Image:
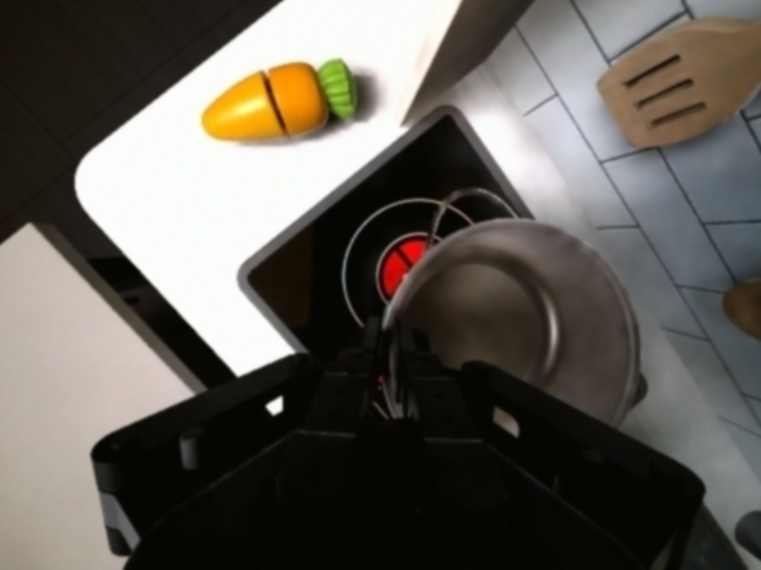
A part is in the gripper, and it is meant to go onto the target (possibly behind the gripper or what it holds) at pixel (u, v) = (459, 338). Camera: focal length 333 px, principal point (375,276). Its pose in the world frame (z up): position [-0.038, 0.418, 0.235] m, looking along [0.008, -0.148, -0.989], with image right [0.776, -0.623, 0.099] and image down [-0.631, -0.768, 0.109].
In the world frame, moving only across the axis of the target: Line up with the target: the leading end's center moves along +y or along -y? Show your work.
Move right ≈ 8.9 mm, along [0.78, -0.63, 0.00]
Move down in the image ≈ 15.3 mm, along [-0.63, -0.78, 0.00]
y: 8.9 × -0.63 + 15.3 × -0.78 = -17.5 mm
=> -y
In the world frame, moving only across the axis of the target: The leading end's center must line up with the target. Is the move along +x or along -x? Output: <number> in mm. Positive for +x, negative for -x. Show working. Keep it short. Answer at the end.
Move right ≈ 8.9 mm, along [0.78, -0.63, 0.00]
Move down in the image ≈ 15.3 mm, along [-0.63, -0.78, 0.00]
x: 8.9 × 0.78 + 15.3 × -0.63 = -2.7 mm
=> -2.7
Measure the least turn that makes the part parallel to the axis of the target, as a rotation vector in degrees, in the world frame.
[5, -4, 0]
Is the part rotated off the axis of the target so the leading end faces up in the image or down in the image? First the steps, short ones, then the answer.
Leading end at (470,335)
50 mm back along its center line: (513,353)
If it were straight, that would be at (512,366)
The difference has a component of 12.7 px up in the image
At about 2.14 px/mm, that's 12.7 / 2.14 = 5.9 mm
Its rear end leans asin(5.9 / 50) = 7° that way, so its leading end points down in the image
=> Down
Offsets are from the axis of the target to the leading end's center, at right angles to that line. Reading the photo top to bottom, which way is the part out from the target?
Toward the top
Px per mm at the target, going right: 1.3
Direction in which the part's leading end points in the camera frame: [-0.10, 0.01, 0.99]
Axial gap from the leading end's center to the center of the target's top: 42.9 mm
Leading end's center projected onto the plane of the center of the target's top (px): (448,318)
